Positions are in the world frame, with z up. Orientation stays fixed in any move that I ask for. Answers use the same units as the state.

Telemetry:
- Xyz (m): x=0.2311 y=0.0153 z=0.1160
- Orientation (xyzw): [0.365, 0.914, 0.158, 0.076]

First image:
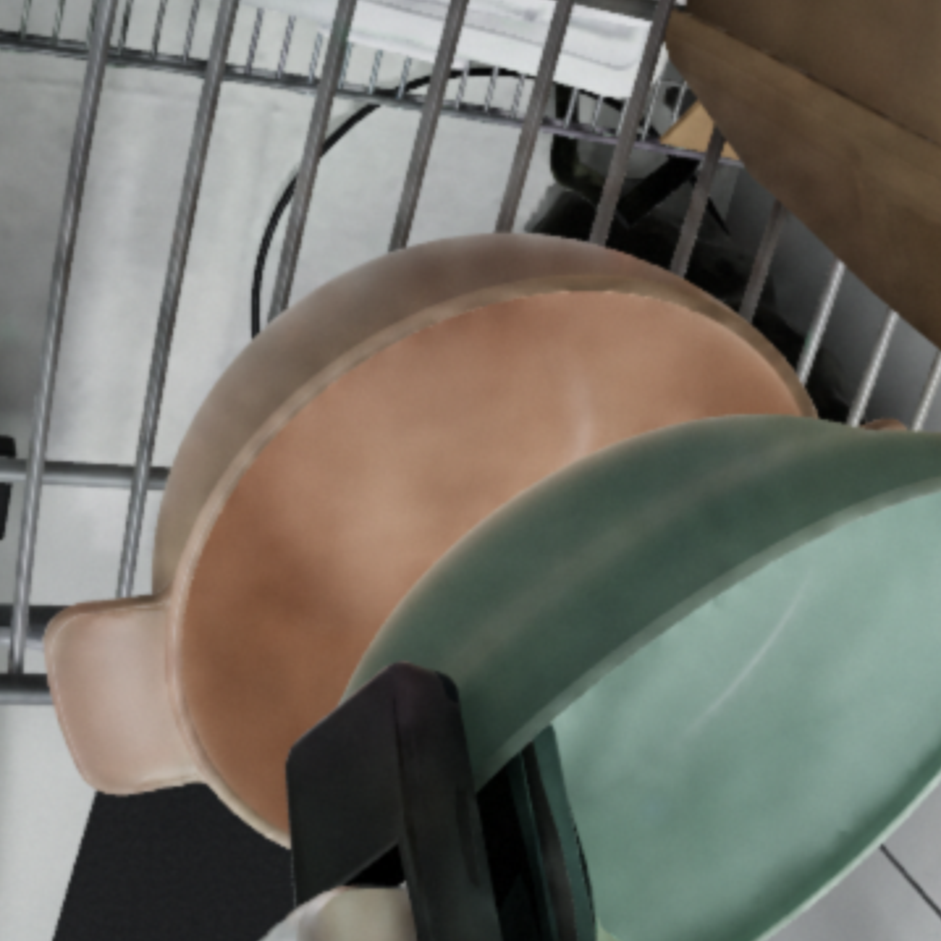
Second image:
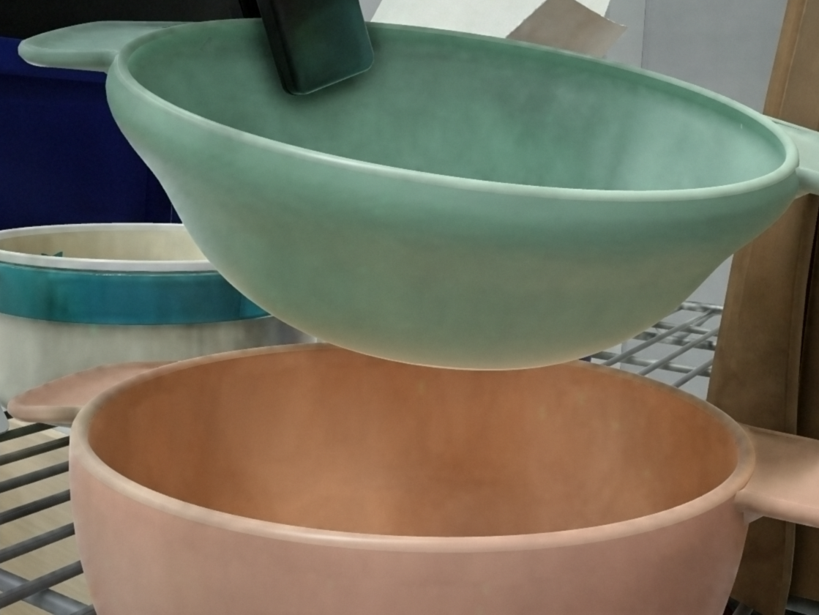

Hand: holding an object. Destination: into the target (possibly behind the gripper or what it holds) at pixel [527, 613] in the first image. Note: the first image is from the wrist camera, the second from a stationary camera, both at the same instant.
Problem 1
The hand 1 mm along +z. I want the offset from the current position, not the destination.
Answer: x=0.0000 y=0.0000 z=0.0010
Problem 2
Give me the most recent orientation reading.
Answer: [0.365, 0.914, 0.158, 0.076]
